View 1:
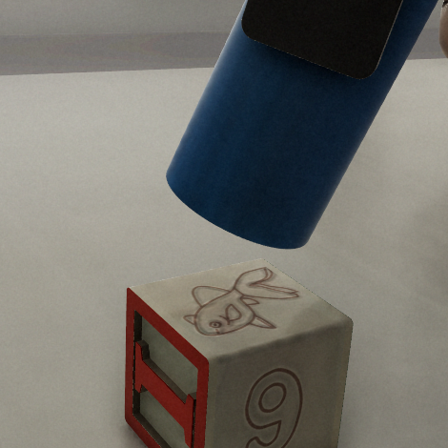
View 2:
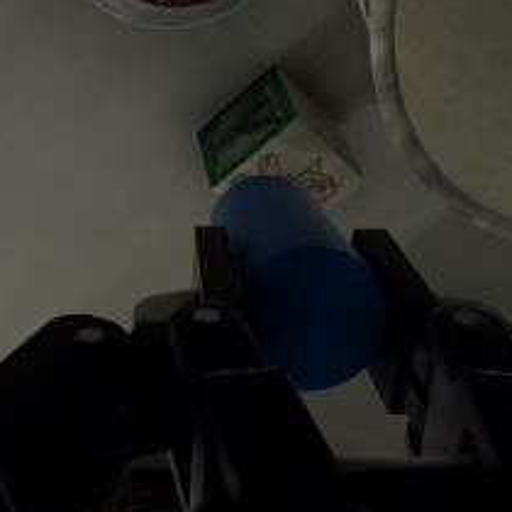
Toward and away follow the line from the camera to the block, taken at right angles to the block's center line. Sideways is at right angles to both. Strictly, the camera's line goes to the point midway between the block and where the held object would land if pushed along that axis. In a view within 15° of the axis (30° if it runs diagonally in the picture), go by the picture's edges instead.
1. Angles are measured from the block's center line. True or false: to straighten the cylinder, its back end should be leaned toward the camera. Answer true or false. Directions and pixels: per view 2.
false
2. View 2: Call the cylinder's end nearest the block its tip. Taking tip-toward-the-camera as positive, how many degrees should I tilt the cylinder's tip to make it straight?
21 degrees
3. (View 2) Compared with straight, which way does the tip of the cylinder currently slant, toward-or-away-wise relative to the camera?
Away from the camera
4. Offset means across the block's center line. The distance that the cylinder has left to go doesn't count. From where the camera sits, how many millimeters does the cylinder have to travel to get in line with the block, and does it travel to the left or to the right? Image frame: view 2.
10 mm, to the right
